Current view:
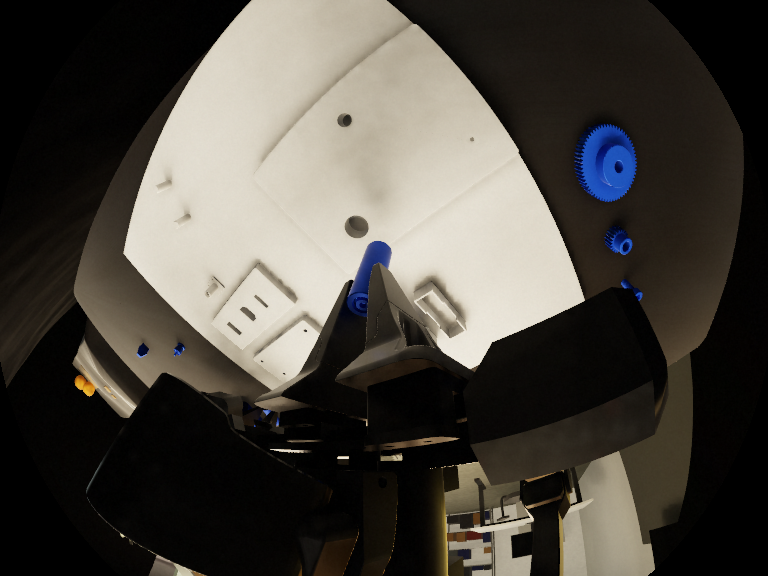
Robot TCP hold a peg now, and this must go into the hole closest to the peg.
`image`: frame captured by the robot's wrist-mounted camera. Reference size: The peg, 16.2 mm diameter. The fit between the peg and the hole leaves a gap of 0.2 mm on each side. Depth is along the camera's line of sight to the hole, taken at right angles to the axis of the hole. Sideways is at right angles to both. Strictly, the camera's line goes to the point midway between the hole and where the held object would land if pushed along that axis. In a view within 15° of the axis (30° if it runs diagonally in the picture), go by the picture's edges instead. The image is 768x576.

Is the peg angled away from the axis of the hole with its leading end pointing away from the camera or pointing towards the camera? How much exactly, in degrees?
towards, 6°
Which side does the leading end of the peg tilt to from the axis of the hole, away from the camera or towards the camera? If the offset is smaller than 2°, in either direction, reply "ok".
towards
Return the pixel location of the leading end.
(378, 251)
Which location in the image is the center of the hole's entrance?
(356, 227)
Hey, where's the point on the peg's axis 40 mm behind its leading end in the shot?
(366, 293)
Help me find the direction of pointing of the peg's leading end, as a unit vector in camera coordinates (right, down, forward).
[0.14, -0.63, 0.76]
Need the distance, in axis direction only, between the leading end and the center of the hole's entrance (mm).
23 mm
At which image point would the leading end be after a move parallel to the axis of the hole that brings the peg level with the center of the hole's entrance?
(382, 237)
